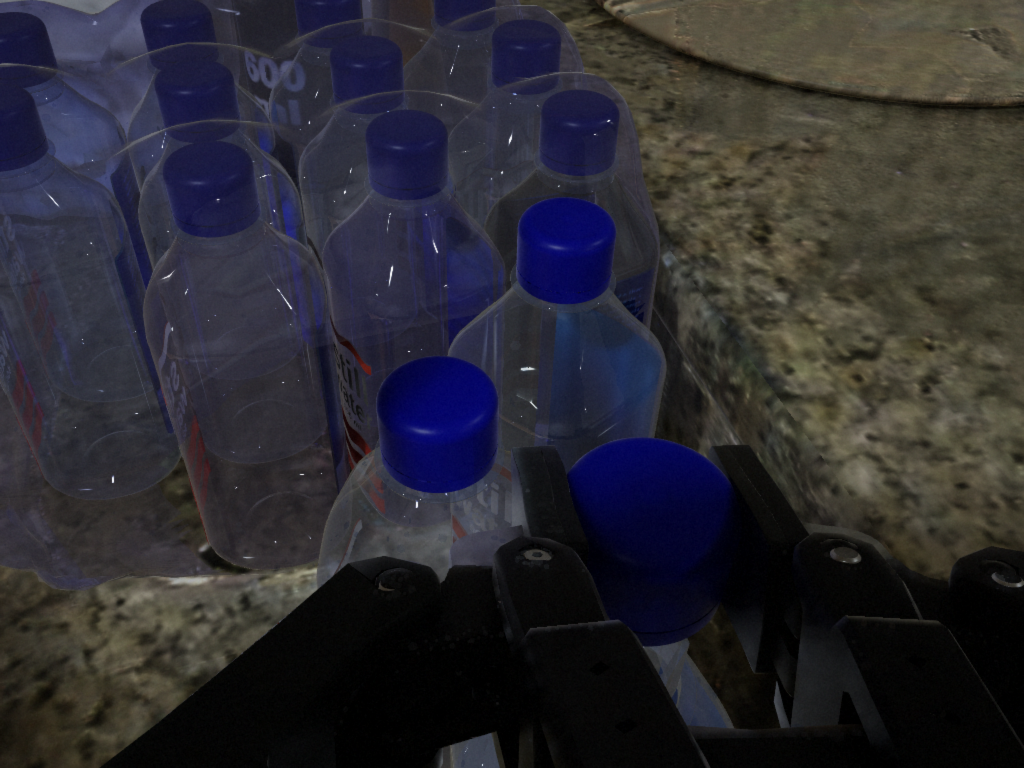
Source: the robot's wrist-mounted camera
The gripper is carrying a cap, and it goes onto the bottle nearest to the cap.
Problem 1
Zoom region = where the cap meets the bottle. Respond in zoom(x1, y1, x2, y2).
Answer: zoom(460, 368, 860, 768)
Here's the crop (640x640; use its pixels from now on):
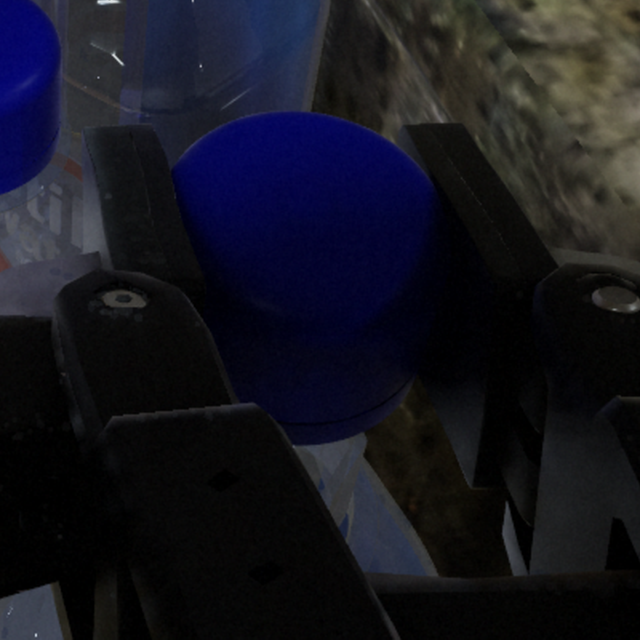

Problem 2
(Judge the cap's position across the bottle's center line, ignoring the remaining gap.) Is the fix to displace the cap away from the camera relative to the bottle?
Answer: Yes

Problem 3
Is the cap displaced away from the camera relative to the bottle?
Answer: No

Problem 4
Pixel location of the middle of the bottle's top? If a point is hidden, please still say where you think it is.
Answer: (265, 422)

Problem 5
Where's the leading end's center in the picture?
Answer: (283, 327)

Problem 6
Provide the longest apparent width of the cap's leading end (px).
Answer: 277 px

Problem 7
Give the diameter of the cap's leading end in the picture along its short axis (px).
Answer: 221 px

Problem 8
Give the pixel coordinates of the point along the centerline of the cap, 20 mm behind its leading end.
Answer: (307, 205)

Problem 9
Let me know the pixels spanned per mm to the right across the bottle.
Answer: 8.5

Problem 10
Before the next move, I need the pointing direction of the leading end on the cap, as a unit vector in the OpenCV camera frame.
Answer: [-0.03, 0.73, 0.68]

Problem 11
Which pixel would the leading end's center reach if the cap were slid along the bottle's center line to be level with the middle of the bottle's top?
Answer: (260, 445)
